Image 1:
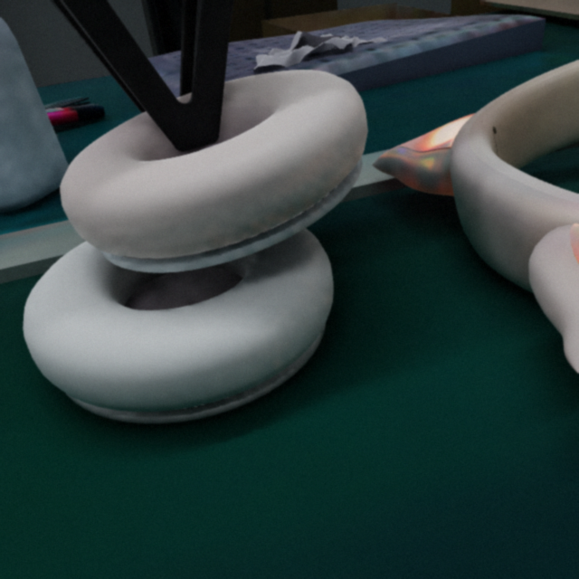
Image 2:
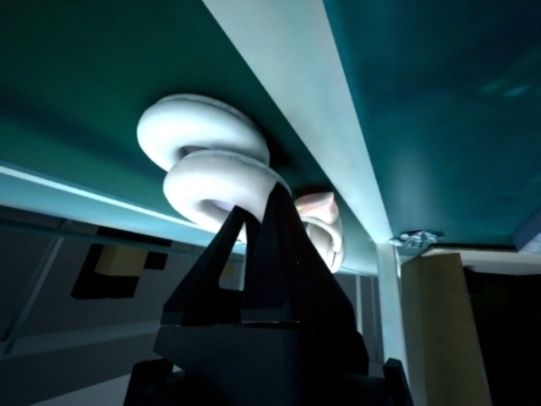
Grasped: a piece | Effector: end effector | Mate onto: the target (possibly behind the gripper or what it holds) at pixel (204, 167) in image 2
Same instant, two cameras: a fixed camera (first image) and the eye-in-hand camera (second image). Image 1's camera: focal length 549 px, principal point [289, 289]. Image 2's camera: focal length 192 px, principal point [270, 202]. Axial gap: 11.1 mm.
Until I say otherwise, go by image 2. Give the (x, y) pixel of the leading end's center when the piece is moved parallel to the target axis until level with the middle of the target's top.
[238, 177]
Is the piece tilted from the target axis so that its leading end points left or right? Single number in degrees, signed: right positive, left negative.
7
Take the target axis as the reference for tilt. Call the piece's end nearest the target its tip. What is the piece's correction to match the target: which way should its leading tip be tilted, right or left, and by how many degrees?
Left, 7 degrees
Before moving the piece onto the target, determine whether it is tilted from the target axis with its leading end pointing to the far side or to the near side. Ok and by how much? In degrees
7° to the far side
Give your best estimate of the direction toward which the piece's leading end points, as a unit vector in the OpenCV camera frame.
[0.20, -0.86, 0.47]
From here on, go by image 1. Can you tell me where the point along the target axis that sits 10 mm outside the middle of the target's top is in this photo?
[167, 232]
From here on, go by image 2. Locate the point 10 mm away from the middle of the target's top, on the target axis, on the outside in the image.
[201, 178]
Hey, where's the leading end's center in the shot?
[236, 189]
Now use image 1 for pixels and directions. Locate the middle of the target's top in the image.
[174, 261]
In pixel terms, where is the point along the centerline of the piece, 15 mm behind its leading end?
[213, 152]
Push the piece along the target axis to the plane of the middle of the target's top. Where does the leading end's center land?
[234, 225]
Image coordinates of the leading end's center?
[229, 194]
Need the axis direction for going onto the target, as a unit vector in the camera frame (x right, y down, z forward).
[0.10, 0.84, 0.53]
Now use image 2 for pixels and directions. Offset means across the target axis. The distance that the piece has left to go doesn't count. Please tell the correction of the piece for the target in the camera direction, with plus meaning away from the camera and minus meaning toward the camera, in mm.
-2.0 mm
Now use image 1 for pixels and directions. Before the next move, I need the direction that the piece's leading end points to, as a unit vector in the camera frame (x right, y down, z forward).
[0.27, 0.79, 0.55]
